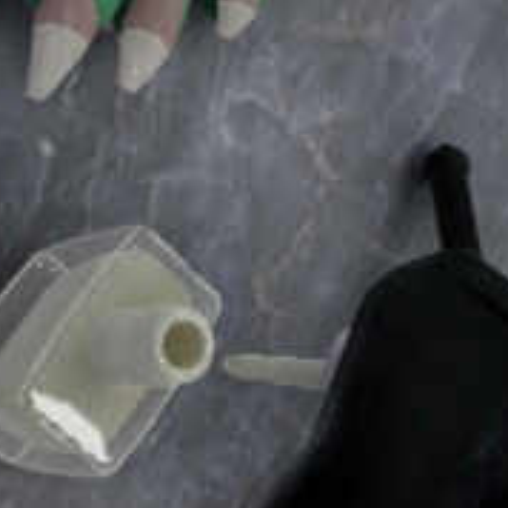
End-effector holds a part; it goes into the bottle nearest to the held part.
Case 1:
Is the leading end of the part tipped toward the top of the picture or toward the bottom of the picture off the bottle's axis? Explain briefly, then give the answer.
Leading end at (230, 364)
10 mm back along its center line: (277, 369)
If it were straight, that would be at (277, 361)
The difference has a component of 8.3 px toward the bottom of the picture
At about 7.56 px/mm, that's 8.3 / 7.56 = 1.1 mm
Its rear end leans asin(1.1 / 10) = 6° that way, so its leading end points toward the top of the picture
So: up

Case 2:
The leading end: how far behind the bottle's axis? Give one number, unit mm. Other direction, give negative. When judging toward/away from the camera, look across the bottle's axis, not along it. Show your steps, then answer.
Leading end at (230, 364), bottle at (184, 344)
Gap along the axis ≈ 7.4 mm
Pushed straight in, it lands at (197, 365)
Its miss has a component of 11.9 px away from the viewer
Scale that way ≈ 5.7 px/mm
Offset = 11.9 / 5.7 = 2.1 mm
So: 2.1

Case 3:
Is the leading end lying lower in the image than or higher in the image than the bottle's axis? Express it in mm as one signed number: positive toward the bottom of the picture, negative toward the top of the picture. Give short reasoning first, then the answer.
Leading end at (230, 364), bottle at (184, 344)
Gap along the axis ≈ 7.4 mm
Pushed straight in, it lands at (197, 365)
Its miss has a component of 21.7 px toward the bottom of the picture
Scale that way ≈ 7.11 px/mm
Offset = 21.7 / 7.11 = 3.1 mm
So: 3.1
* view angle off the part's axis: 39°
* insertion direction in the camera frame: [-0.67, 0.01, 0.74]
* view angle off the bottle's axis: 37°
